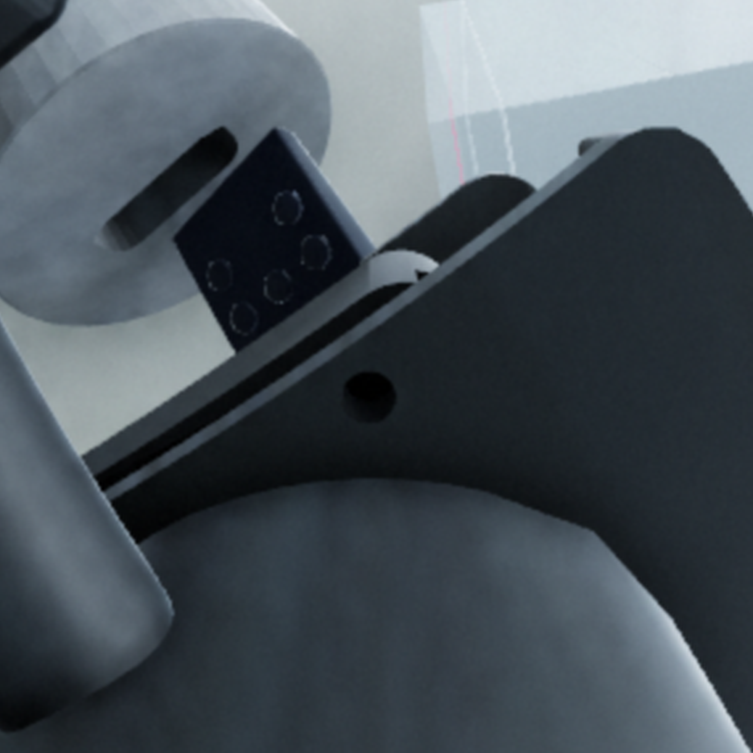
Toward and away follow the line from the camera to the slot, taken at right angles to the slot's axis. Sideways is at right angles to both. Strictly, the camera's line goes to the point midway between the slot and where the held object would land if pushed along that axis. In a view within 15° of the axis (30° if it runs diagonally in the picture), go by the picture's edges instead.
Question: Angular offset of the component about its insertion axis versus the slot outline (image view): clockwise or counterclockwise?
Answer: counterclockwise
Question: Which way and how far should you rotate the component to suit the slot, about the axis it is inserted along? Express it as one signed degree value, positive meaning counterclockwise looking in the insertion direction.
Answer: -23°
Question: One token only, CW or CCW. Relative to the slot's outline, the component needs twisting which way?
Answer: CW
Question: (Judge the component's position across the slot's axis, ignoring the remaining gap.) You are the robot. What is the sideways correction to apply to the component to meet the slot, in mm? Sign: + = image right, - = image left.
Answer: -12.6 mm
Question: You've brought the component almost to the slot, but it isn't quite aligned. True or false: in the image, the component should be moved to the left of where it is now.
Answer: True
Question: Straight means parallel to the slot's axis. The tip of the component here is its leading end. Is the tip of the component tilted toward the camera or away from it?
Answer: toward
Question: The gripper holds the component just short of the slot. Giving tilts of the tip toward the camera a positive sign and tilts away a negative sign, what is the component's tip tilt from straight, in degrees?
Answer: +10°
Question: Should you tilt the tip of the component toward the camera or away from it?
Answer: away
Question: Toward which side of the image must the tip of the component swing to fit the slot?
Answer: Left
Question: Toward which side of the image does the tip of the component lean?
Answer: Right
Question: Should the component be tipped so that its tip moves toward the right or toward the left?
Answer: Its tip should move toward the left.
